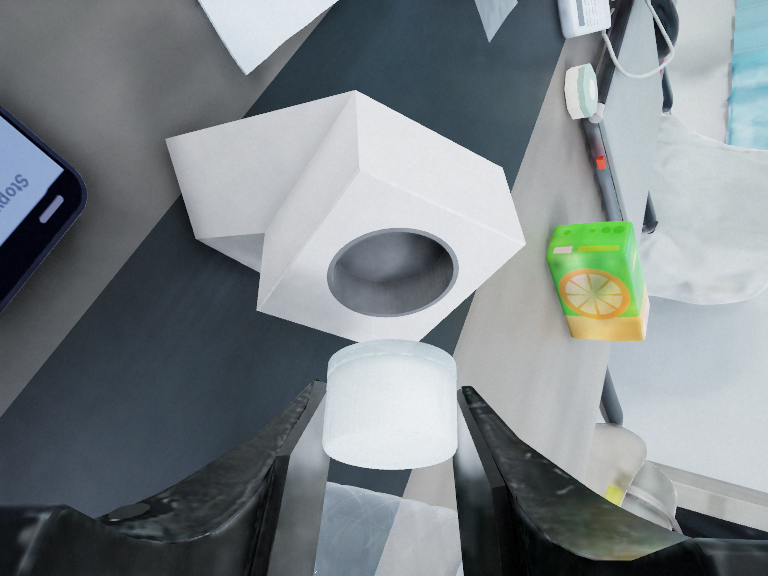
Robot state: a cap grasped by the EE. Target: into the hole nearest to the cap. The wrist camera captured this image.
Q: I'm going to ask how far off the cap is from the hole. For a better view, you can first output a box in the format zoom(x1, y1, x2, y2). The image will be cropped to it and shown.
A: zoom(190, 150, 570, 530)
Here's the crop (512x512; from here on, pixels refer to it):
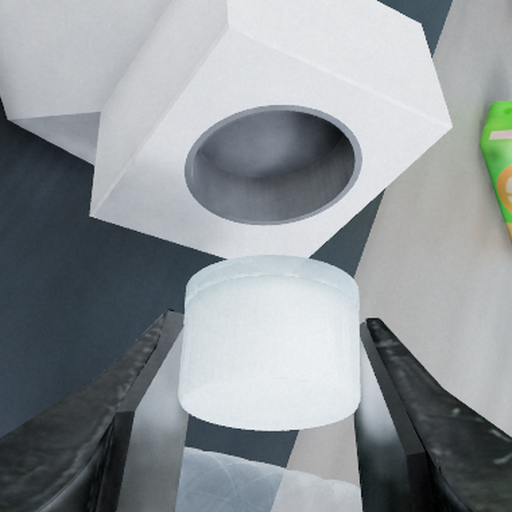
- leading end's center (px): (271, 294)
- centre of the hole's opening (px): (273, 170)
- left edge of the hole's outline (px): (190, 177)
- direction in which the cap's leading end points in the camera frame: [0.03, -0.85, 0.53]
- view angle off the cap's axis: 66 deg
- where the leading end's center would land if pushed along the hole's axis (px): (263, 192)
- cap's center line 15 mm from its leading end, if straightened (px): (277, 368)
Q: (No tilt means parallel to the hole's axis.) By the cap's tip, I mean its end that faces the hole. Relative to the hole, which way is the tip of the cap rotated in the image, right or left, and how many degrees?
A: Right, 5 degrees
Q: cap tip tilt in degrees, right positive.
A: 5
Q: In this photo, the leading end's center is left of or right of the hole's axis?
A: left
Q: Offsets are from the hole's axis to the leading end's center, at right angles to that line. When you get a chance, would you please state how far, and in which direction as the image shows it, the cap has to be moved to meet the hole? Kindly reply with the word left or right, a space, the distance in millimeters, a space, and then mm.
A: right 2.3 mm
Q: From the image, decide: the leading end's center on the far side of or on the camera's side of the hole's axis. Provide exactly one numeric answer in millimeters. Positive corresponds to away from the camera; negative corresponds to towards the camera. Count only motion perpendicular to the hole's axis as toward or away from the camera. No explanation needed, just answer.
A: 6.5
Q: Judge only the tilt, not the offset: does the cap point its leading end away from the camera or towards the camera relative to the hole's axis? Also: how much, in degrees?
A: 8 deg towards
